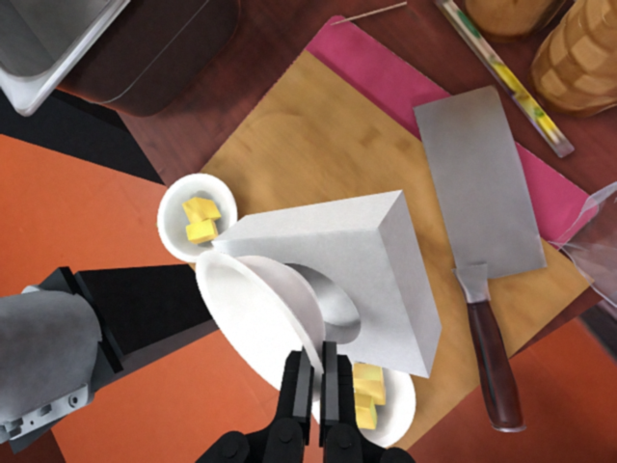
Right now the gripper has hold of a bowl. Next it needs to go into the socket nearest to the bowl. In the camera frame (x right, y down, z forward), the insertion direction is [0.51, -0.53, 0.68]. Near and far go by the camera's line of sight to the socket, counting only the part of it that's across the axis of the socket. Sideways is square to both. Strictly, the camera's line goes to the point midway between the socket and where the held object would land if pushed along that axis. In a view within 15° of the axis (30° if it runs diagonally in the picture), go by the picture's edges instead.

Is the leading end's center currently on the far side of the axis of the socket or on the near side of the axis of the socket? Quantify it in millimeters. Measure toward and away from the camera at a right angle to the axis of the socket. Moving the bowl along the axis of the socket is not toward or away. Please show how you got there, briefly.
Leading end at x=293, y=292, socket at x=310, y=306
Gap along the axis ≈ 12.3 mm
Pushed straight in, it lands at x=303, y=279
Its miss has a component of 16.5 px to the near side
Scale that way ≈ 0.86 px/mm
Offset = 16.5 / 0.86 = 19.2 mm
Answer: near side, 19.2 mm
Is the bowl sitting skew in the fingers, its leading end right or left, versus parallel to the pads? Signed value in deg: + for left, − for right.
-34
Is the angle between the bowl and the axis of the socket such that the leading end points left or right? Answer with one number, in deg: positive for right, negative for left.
8
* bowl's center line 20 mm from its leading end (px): x=269, y=313
